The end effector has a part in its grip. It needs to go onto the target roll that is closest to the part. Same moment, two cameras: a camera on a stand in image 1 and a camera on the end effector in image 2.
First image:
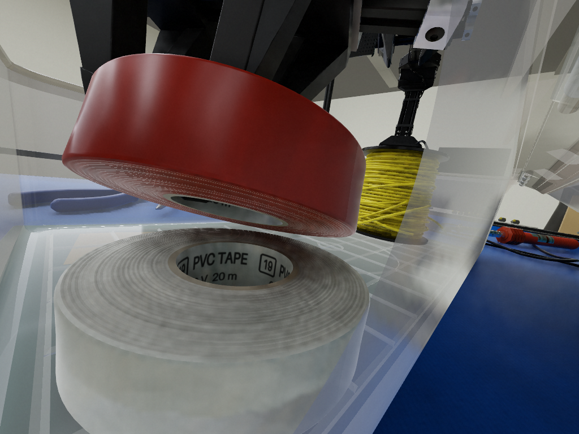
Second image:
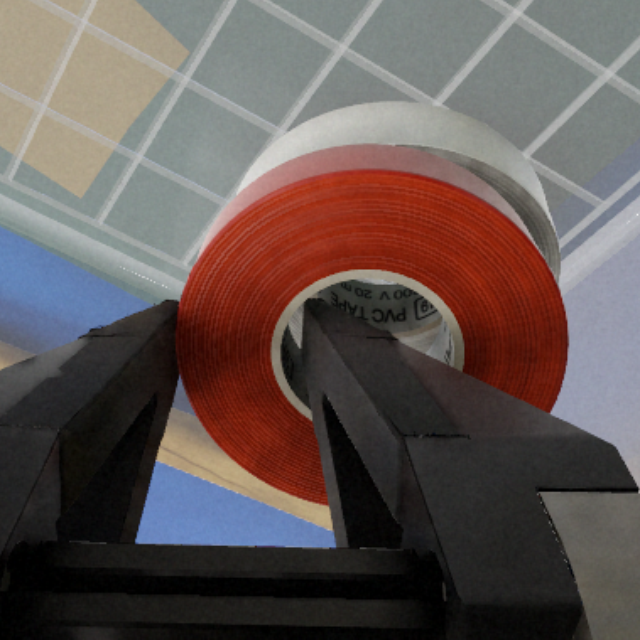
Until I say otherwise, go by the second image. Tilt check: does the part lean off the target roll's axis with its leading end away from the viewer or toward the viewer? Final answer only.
away
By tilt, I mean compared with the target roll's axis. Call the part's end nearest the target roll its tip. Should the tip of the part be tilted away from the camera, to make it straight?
No
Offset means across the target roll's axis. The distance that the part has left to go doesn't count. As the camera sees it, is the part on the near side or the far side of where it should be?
the near side
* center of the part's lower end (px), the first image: [229, 213]
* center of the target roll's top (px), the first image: [238, 259]
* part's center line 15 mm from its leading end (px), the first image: [241, 165]
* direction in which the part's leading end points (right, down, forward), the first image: [-0.19, 0.97, -0.15]
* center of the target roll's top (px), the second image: [387, 283]
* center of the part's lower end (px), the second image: [363, 312]
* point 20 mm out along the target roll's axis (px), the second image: [390, 351]
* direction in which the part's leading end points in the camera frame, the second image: [0.11, -0.37, 0.92]
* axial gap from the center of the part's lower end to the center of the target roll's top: 12 mm
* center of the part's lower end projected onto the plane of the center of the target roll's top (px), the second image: [362, 272]
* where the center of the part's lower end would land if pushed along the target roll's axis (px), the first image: [225, 252]
